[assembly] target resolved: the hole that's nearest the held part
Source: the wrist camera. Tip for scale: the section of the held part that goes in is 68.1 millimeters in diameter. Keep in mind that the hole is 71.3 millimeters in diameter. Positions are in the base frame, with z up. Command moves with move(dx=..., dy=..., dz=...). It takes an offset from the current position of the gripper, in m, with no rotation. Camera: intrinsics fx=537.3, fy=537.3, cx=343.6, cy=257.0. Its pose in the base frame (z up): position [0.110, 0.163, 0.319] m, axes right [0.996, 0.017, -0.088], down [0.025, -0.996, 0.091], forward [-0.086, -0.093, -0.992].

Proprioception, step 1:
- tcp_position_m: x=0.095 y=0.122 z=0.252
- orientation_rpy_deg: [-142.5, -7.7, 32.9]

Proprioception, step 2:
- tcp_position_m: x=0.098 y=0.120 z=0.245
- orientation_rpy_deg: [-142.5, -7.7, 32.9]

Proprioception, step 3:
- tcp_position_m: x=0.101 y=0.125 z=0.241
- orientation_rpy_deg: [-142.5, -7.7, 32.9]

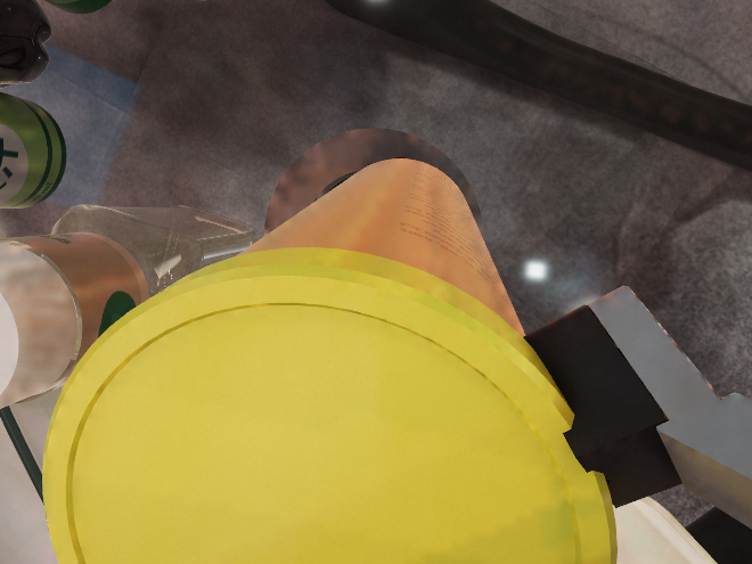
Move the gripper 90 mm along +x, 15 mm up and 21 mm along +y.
move(dx=0.090, dy=0.021, dz=0.015)
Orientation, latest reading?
[-142.5, -7.7, 32.9]
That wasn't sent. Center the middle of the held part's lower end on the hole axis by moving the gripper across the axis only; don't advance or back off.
move(dx=-0.014, dy=-0.006, dz=0.000)
